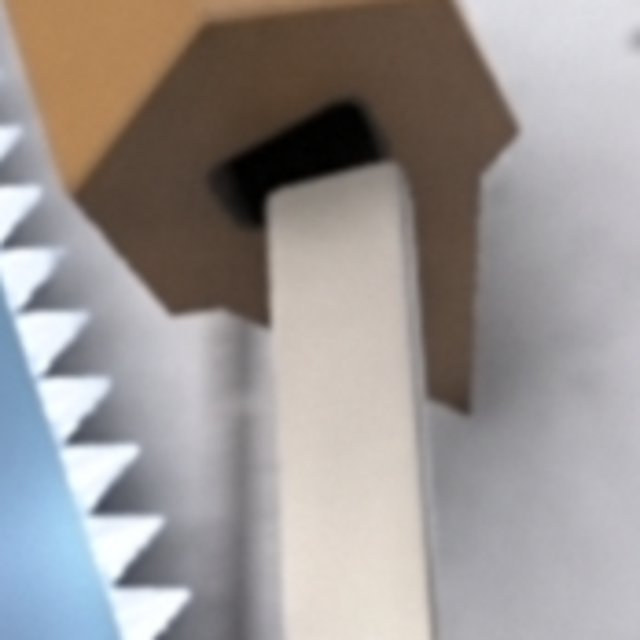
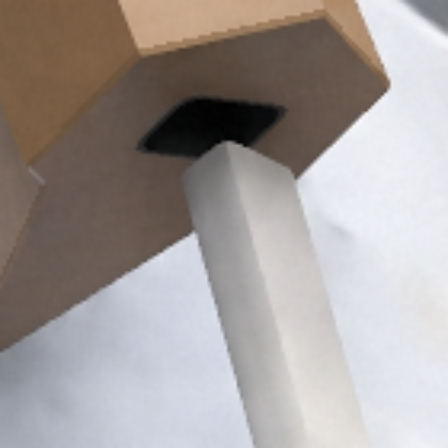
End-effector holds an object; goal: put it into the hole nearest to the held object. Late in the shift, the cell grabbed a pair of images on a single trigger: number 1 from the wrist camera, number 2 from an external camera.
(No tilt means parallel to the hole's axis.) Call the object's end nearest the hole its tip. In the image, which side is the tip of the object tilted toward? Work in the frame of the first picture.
Right
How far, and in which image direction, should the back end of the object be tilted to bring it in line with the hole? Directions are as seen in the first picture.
14° to the right
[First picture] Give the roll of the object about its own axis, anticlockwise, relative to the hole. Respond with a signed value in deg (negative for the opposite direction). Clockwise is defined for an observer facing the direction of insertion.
-11
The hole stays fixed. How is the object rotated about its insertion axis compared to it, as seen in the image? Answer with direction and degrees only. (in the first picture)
clockwise 11 degrees
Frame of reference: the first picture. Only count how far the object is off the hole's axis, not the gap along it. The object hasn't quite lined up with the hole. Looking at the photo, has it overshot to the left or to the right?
It has overshot to the right.
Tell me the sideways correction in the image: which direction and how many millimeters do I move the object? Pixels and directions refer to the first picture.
Left, 1.7 mm
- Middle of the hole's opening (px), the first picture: (300, 165)
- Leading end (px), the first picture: (339, 200)
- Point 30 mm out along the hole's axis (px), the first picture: (429, 498)
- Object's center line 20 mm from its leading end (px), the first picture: (353, 431)
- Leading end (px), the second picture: (235, 171)
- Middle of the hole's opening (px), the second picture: (211, 129)
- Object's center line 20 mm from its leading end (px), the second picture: (282, 338)
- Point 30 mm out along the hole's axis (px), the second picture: (326, 411)
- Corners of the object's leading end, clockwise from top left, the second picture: (172, 170), (222, 129), (298, 172), (248, 213)
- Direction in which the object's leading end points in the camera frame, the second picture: [-0.24, -0.70, 0.67]
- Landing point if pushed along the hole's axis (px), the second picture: (220, 134)
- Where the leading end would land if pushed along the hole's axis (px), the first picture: (323, 159)
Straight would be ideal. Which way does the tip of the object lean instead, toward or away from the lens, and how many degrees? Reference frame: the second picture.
Away from the lens, 13°
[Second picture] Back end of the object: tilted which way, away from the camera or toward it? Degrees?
Toward the camera, 13°
